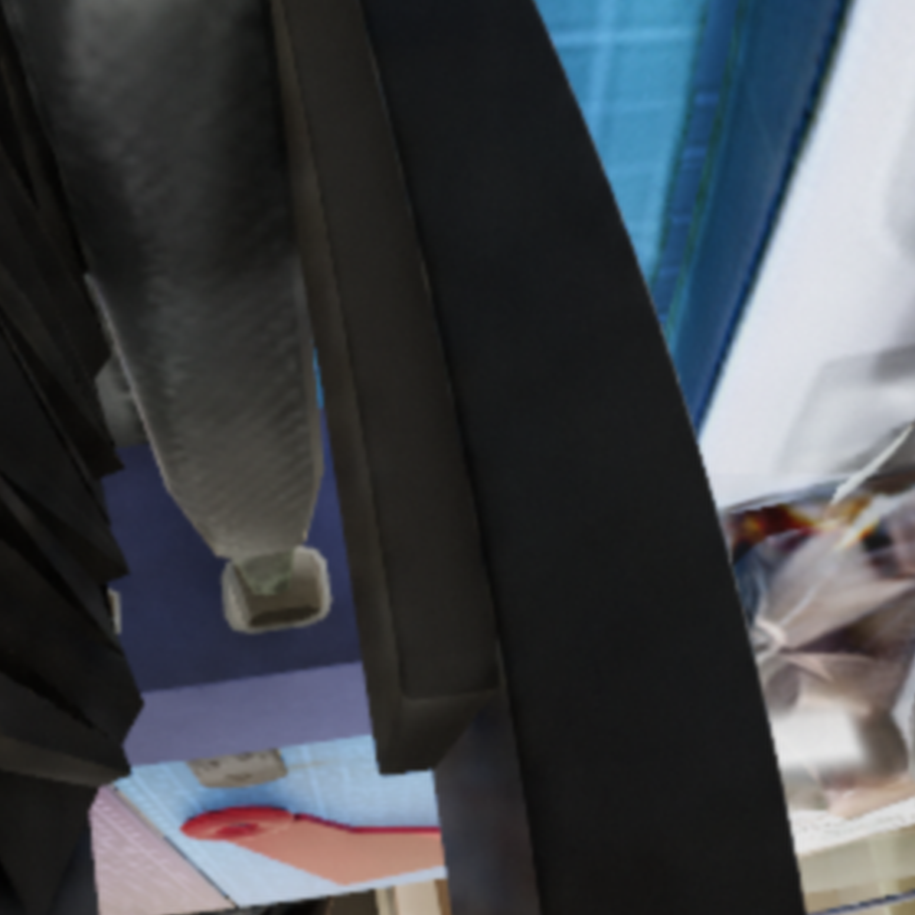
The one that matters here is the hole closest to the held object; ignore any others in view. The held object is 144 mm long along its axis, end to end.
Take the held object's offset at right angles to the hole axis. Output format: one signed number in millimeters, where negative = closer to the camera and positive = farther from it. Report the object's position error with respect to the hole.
-8
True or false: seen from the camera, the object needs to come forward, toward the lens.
False
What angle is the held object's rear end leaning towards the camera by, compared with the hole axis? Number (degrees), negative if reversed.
1.2
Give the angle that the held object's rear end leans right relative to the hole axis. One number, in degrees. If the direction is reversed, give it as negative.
1.4
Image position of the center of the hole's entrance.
(275, 589)
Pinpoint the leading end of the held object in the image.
(271, 591)
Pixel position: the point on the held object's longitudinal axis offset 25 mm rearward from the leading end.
(247, 480)
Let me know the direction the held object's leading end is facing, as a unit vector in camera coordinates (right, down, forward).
[0.11, 0.41, 0.91]
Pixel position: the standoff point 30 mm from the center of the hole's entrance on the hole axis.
(242, 468)
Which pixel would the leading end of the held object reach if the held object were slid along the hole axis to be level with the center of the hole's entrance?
(287, 646)
